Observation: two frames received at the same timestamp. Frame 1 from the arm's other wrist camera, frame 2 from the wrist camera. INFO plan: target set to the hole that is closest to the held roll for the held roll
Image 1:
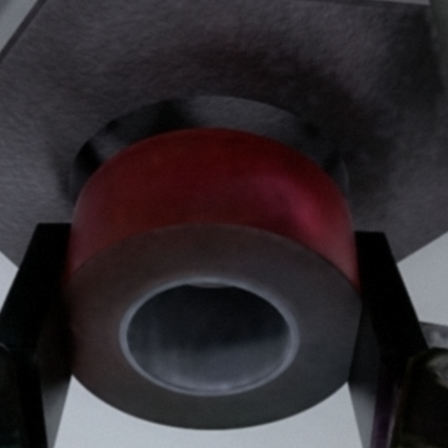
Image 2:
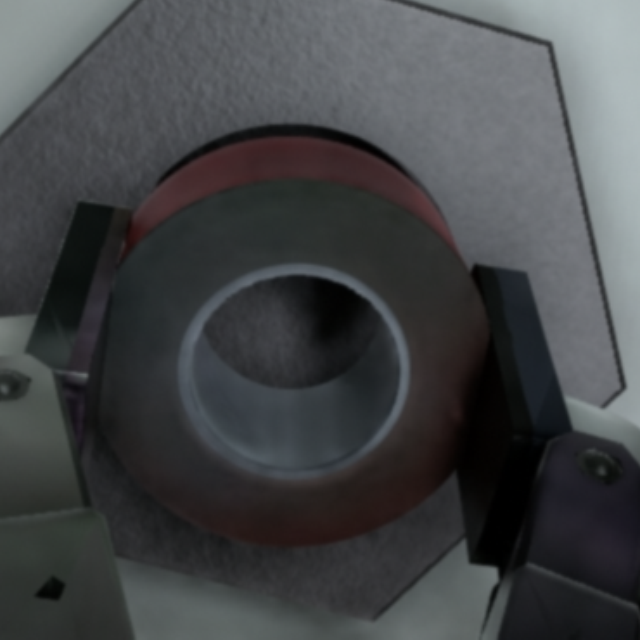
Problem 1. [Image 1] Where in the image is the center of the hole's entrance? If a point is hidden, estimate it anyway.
(210, 194)
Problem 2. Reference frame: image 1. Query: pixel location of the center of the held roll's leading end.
(213, 237)
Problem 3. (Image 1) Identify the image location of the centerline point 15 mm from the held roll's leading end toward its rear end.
(211, 296)
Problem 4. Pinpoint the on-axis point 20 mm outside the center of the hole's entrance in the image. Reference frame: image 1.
(211, 280)
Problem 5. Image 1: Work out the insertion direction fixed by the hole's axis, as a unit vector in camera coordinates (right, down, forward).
[-0.02, -0.77, 0.64]
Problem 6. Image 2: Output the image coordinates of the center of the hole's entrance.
(289, 296)
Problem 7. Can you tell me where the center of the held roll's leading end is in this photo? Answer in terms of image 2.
(287, 306)
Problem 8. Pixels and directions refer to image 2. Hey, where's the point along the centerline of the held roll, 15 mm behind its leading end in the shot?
(290, 346)
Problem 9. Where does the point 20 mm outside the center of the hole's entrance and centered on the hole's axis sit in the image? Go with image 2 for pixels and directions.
(291, 320)
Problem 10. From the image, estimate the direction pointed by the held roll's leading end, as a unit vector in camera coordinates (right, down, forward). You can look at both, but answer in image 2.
[-0.04, -0.33, 0.94]
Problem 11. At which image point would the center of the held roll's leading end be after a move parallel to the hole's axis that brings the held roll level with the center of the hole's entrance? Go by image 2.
(286, 294)
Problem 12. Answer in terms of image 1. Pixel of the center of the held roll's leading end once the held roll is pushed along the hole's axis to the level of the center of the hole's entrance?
(212, 195)
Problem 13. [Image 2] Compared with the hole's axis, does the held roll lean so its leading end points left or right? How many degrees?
0°
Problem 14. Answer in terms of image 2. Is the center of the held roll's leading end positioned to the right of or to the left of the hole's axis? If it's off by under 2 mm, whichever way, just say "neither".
neither
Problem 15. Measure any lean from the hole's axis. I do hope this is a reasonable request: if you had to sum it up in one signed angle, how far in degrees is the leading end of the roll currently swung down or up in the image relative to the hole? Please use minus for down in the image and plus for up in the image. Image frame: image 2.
+11°
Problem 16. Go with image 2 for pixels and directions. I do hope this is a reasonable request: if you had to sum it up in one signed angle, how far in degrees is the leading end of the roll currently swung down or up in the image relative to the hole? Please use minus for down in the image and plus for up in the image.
+11°
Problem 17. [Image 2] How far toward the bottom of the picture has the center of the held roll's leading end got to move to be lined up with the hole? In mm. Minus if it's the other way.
0.2
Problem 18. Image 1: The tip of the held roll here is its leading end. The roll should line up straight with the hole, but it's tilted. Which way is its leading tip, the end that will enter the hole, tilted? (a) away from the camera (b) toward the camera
a
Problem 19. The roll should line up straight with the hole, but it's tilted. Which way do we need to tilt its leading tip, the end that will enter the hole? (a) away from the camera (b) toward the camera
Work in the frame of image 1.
b
